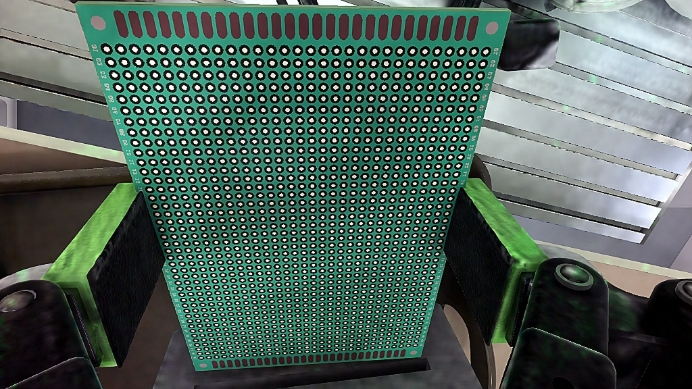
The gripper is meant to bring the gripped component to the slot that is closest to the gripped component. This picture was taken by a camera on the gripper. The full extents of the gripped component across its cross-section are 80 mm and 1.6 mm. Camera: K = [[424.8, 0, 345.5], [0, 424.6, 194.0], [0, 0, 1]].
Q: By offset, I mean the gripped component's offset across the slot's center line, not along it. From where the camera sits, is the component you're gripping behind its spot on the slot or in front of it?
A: Behind
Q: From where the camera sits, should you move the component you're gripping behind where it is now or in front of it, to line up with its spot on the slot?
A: In front
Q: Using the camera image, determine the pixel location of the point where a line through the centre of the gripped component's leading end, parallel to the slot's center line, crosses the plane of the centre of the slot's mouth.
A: [311, 371]
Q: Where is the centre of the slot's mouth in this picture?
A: [314, 377]
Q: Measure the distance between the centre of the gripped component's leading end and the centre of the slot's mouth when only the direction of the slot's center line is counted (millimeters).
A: 5
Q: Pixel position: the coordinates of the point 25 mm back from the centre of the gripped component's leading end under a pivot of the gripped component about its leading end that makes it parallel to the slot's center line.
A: [305, 305]
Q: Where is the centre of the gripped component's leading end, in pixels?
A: [311, 362]
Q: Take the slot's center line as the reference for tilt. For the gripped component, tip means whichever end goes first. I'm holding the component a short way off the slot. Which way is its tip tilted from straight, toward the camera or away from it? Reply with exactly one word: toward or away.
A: away
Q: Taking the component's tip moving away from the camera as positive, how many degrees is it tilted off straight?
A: 15°
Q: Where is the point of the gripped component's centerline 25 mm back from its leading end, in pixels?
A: [310, 319]
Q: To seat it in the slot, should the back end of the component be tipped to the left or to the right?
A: left
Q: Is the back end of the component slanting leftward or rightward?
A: It slants rightward.
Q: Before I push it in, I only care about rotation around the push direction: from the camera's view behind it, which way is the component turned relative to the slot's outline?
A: Clockwise
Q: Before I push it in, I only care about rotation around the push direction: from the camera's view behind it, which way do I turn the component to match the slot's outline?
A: Counterclockwise
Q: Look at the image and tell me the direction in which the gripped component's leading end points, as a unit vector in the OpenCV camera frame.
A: [-0.04, 0.79, 0.61]
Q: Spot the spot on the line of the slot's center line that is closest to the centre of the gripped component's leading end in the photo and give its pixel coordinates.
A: [313, 367]
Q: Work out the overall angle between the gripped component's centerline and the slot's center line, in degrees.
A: 15
